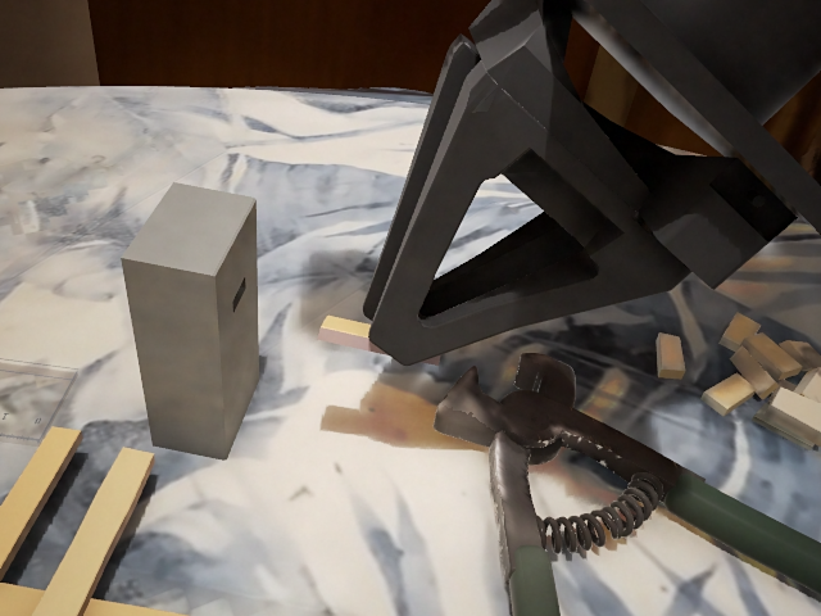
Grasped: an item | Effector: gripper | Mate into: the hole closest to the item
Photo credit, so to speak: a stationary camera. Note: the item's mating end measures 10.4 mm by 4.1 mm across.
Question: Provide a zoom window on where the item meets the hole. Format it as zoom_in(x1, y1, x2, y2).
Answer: zoom_in(180, 230, 370, 420)
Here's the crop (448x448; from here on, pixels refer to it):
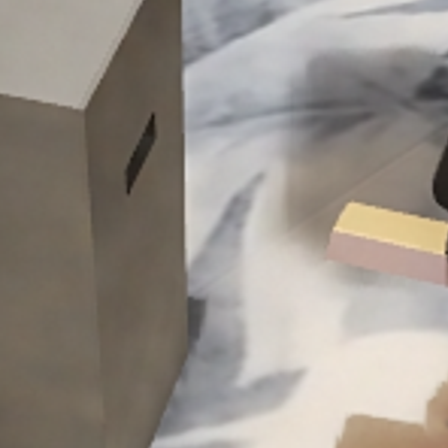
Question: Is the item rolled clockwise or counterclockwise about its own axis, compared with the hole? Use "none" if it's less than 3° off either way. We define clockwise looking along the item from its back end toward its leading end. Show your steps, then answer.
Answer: Across its leading end, its midline runs from (328, 243) to (335, 212)
Matched to the hole, that would run from (329, 239) to (335, 216)
So it's rolled about 24° clockwise
Answer: Clockwise
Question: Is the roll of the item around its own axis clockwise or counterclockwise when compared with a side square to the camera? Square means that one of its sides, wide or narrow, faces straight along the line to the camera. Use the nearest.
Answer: Counterclockwise
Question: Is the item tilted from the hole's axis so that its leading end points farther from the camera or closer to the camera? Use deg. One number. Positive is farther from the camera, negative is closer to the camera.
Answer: -8
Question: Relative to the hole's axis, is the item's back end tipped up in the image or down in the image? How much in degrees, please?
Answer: 2° down
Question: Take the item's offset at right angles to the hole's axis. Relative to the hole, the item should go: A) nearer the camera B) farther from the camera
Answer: A
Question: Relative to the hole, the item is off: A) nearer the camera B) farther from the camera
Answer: B
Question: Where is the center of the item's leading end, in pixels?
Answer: (332, 227)
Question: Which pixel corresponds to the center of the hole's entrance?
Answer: (141, 153)
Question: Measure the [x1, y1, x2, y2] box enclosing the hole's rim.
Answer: [125, 108, 156, 199]
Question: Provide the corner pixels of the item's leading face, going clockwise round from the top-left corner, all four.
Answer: (339, 197), (332, 228), (325, 259), (332, 227)
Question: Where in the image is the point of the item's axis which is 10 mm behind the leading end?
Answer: (415, 246)
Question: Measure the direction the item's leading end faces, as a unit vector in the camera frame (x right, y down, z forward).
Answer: [-0.97, -0.22, -0.10]
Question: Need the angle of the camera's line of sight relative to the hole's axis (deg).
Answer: 76
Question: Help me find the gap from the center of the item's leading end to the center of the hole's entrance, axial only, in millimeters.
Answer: 22.9
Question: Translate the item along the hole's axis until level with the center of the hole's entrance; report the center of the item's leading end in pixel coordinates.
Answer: (143, 190)
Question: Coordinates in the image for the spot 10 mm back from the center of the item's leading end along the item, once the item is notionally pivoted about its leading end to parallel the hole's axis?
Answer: (415, 244)
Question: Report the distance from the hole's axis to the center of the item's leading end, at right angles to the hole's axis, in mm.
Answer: 6.5
